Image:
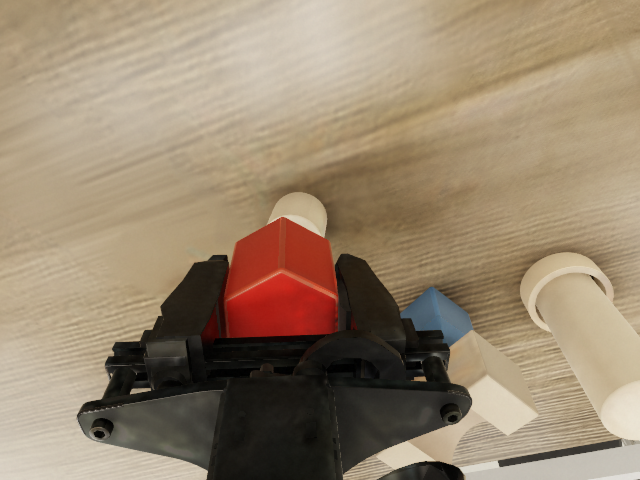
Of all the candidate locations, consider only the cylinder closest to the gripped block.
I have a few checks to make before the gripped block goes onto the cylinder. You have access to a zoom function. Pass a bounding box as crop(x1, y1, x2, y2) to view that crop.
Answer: crop(160, 170, 380, 390)
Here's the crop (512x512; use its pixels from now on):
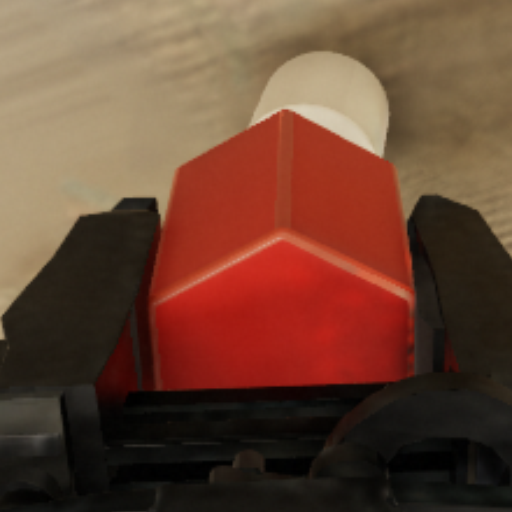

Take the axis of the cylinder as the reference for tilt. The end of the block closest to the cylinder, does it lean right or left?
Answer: It leans left.

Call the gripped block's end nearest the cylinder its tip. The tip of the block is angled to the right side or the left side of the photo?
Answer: It is angled to the left side.
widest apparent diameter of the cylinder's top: 144 px
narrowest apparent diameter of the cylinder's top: 126 px
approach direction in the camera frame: [0.08, -0.44, 0.89]
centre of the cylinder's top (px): [307, 170]
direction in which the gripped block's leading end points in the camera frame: [-0.06, -0.47, 0.88]
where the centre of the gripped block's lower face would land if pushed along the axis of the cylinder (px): [309, 153]
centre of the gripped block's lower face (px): [288, 220]
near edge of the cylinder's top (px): [326, 107]

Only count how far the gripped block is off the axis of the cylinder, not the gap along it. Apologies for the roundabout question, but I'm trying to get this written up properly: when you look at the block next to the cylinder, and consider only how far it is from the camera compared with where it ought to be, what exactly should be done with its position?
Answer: Move it farther from the camera

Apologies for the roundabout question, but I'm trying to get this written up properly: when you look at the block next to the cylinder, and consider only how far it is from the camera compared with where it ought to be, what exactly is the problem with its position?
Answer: It's too close to the camera
